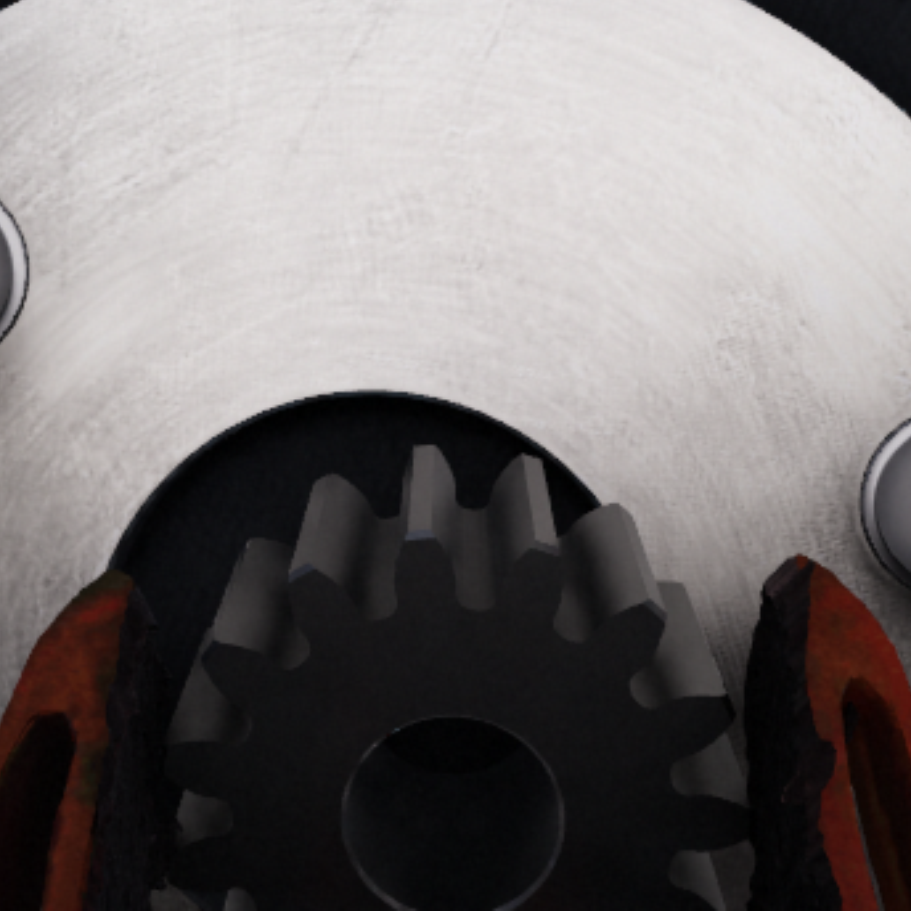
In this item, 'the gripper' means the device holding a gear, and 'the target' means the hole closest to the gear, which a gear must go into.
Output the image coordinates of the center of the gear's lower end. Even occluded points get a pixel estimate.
[452, 688]
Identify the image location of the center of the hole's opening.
[371, 678]
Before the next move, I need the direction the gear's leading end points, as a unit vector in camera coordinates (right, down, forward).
[0.06, -0.18, 0.98]
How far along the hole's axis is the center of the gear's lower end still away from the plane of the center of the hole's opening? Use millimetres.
Can't tell exactly from nearly end-on: about 1 to 19 mm. A side view would help.
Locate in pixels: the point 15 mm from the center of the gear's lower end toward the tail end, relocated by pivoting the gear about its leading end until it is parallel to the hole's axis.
[452, 724]
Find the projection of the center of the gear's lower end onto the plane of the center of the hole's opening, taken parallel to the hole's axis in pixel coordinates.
[451, 671]
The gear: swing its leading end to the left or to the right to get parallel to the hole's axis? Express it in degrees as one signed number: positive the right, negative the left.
0
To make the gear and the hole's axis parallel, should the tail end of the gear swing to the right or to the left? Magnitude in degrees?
0 degrees
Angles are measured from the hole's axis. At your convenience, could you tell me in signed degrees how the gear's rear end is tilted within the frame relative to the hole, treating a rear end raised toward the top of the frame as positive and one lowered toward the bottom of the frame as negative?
-11°
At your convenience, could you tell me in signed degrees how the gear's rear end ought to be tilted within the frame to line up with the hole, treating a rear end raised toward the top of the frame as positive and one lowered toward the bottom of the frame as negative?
+11°
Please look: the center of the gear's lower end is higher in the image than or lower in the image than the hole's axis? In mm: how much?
0.7 mm higher
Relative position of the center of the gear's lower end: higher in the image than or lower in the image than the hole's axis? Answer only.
higher
